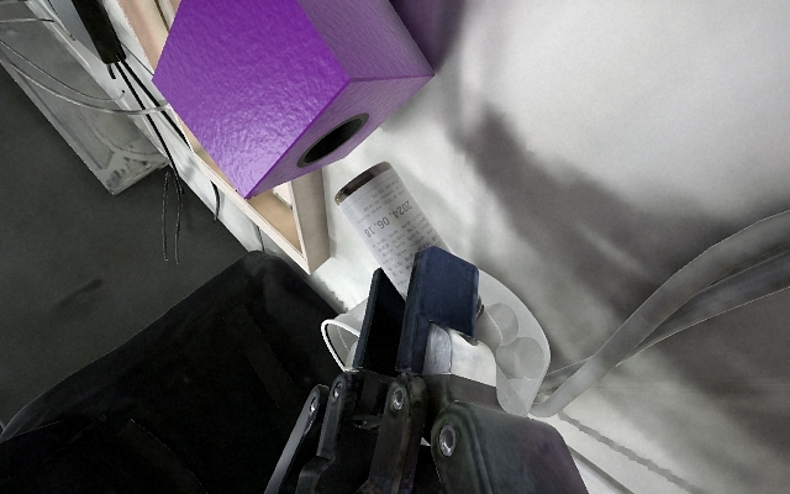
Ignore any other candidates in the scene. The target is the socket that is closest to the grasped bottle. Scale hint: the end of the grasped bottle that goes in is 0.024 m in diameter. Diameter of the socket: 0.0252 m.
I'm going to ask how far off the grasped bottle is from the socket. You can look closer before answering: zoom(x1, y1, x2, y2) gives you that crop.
zoom(250, 30, 500, 280)
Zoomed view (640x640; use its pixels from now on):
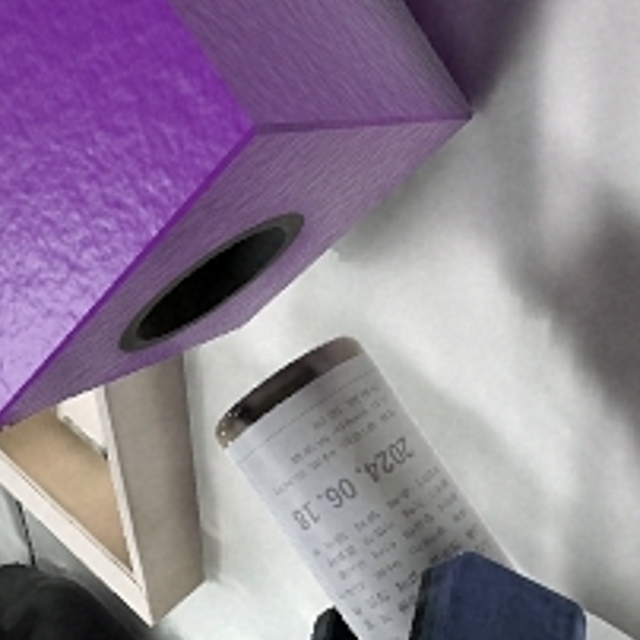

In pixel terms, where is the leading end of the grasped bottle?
(281, 380)

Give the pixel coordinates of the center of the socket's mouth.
(213, 285)

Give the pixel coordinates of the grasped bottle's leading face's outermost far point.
(286, 389)

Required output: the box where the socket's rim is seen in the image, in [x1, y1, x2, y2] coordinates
[136, 226, 287, 340]

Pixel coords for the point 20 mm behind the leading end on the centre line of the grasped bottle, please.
(364, 500)

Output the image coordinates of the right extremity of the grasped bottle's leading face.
(351, 331)

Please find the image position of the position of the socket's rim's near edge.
(199, 266)

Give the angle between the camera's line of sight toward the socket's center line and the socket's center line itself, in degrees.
78

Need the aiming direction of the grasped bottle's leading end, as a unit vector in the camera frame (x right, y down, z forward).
[-0.57, -0.82, -0.10]

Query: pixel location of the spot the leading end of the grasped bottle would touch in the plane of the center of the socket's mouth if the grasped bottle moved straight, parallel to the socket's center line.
(210, 282)

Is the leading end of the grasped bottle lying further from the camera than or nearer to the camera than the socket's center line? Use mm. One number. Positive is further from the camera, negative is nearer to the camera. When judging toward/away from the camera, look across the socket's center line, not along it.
-2.5

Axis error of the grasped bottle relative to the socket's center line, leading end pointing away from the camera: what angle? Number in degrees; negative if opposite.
3

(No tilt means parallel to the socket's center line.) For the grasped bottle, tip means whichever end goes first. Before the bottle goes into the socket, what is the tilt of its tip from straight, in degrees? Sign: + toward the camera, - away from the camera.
-3°

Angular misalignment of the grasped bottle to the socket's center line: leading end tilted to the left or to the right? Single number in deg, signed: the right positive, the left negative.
1
